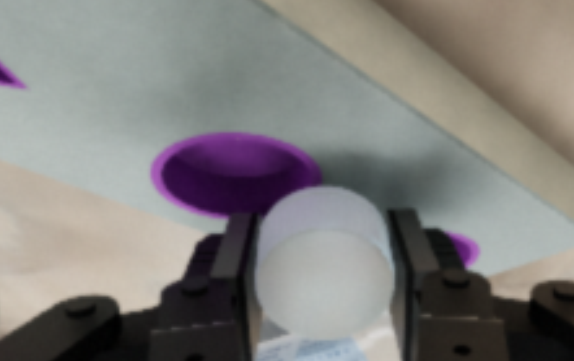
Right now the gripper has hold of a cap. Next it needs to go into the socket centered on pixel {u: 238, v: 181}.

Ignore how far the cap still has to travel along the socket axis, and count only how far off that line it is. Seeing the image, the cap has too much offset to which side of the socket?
The right

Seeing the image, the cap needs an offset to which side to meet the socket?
The left

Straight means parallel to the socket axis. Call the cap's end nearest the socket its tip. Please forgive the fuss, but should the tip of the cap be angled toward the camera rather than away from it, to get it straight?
Yes

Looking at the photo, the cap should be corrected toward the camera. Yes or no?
Yes

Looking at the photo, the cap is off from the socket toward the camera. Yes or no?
No

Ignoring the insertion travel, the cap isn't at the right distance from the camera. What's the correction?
Bring it closer to the camera.

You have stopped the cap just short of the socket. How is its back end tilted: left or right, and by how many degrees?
Left, 2°

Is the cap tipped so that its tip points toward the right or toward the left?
Its tip points toward the right.
